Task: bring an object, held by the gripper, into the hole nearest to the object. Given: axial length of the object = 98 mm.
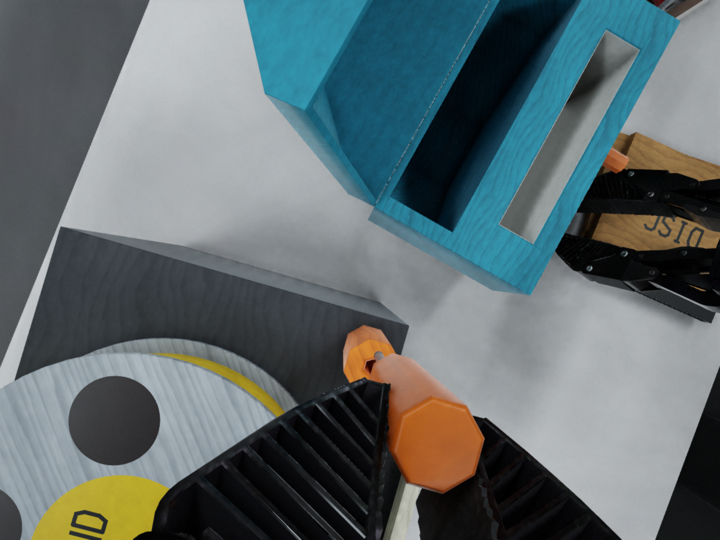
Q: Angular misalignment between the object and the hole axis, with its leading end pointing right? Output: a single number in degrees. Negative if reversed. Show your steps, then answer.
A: Leading end at x=378, y=355
50 mm back along its center line: x=395, y=382
If it were straight, that would be at x=394, y=392
The difference has a component of 1.3 px right
At about 3.74 px/mm, that's 1.3 / 3.74 = 0.3 mm
Its tail end leans asin(0.3 / 50) = 0° that way
Answer: 0
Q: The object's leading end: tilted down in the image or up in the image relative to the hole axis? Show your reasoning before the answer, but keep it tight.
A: Leading end at x=378, y=355
50 mm back along its center line: x=395, y=382
If it were straight, that would be at x=394, y=392
The difference has a component of 10.4 px up in the image
At about 3.76 px/mm, that's 10.4 / 3.76 = 2.8 mm
Its tail end leans asin(2.8 / 50) = 3° that way, so its leading end points down in the image
Answer: Down
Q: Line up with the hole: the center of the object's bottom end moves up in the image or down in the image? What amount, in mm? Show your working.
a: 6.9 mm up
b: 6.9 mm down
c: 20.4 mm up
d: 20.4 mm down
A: Leading end at x=378, y=355, hole at x=372, y=368
Gap along the axis ≈ 8.4 mm
Pushed straight in, it lands at x=376, y=351
Its miss has a component of 17.1 px up in the image
Scale that way ≈ 2.48 px/mm
Offset = 17.1 / 2.48 = 6.9 mm
Answer: b
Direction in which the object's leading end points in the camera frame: [-0.05, 0.06, 1.00]
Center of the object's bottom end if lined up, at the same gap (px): x=374, y=373
